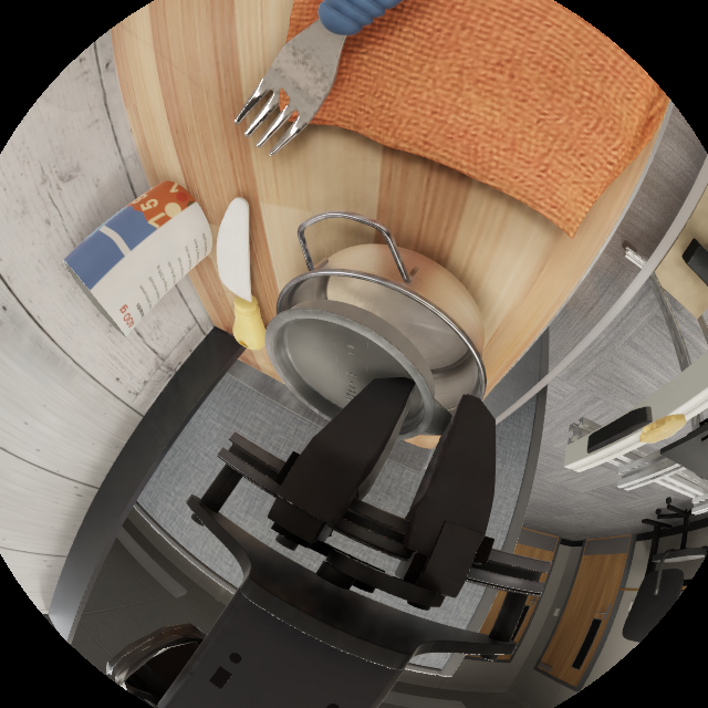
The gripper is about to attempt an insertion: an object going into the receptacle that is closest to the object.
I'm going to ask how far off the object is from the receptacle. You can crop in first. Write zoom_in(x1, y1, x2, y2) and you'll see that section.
zoom_in(200, 80, 620, 500)
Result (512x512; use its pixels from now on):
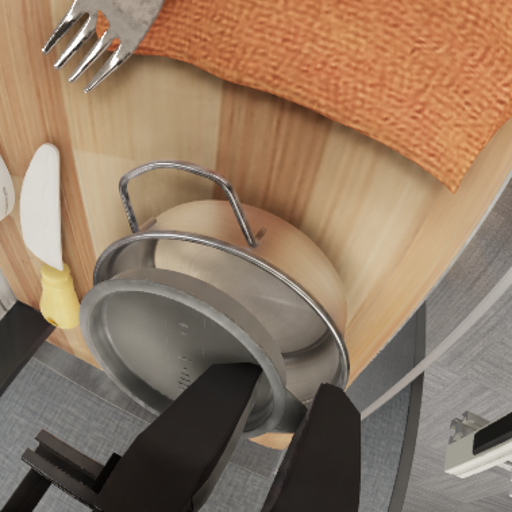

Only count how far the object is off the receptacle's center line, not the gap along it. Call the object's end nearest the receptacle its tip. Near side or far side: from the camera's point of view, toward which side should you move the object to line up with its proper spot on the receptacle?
Far side

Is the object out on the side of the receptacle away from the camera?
No

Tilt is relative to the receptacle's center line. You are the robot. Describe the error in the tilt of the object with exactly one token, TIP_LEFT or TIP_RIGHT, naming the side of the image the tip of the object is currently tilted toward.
TIP_RIGHT

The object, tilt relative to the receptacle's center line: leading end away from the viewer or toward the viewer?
Away

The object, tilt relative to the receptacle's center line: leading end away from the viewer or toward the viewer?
Away

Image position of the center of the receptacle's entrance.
(208, 348)

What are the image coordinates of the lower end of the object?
(185, 354)

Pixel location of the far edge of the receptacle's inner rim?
(182, 390)

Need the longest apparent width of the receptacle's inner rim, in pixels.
267

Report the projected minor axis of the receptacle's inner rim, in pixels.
142

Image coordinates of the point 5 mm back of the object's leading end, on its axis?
(177, 366)

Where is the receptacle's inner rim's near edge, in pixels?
(258, 266)

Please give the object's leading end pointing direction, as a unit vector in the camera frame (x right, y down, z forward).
[0.45, -0.67, 0.59]

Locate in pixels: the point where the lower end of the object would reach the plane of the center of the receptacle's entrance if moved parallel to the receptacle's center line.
(205, 319)

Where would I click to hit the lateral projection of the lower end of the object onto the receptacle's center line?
(190, 381)
